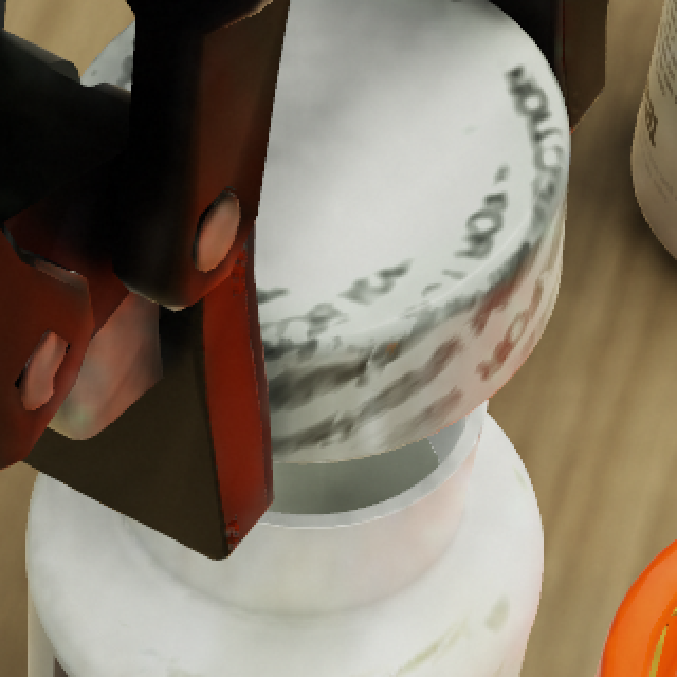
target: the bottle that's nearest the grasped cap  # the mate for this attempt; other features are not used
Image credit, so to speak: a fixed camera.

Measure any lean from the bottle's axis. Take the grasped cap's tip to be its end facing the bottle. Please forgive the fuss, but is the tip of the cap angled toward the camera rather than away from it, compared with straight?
No

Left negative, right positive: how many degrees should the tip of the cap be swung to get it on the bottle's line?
-7°

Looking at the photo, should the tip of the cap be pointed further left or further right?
It should be pointed further left.

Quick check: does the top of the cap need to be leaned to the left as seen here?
No.
